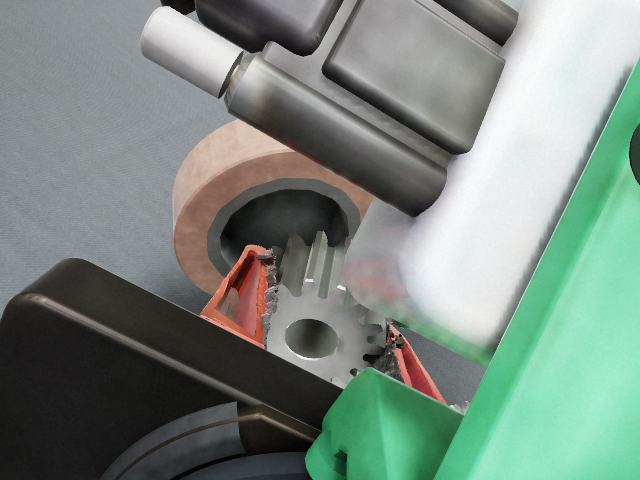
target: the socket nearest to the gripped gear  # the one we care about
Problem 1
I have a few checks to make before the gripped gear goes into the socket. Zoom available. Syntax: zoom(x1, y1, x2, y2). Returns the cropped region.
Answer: zoom(200, 110, 470, 380)
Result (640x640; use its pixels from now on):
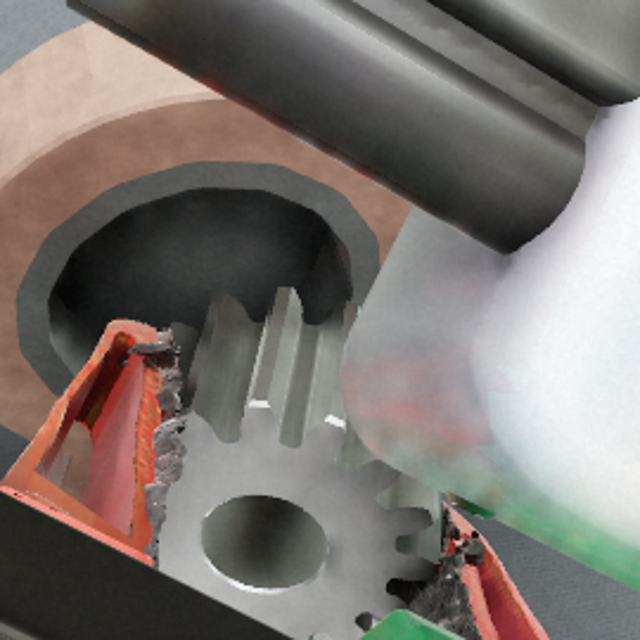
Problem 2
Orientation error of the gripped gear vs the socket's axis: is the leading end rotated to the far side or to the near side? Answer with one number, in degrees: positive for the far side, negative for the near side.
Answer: 16
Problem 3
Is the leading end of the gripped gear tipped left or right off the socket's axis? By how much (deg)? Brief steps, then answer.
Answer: Leading end at [287, 417]
20 mm back along its center line: [268, 516]
If it were straight, that would be at [321, 537]
The difference has a component of 45.8 px left
At about 8.04 px/mm, that's 45.8 / 8.04 = 5.7 mm
Its back end leans asin(5.7 / 20) = 17° that way, so its leading end points right
So: right, 17°
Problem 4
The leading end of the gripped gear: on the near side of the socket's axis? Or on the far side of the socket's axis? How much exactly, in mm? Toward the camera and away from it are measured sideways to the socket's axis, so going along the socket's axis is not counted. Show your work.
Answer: Leading end at [287, 417], socket at [203, 307]
Gap along the axis ≈ 20.2 mm
Pushed straight in, it lands at [258, 314]
Its miss has a component of 20.0 px to the far side
Scale that way ≈ 4.72 px/mm
Offset = 20.0 / 4.72 = 4.2 mm
So: far side, 4.2 mm
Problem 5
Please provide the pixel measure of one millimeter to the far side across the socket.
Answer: 4.8
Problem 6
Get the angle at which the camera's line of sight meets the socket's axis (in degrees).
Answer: 46°
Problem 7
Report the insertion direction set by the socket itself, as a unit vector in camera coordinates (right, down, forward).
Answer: [-0.21, -0.70, 0.69]
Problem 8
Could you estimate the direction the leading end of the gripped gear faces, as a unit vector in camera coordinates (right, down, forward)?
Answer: [0.12, -0.53, 0.84]
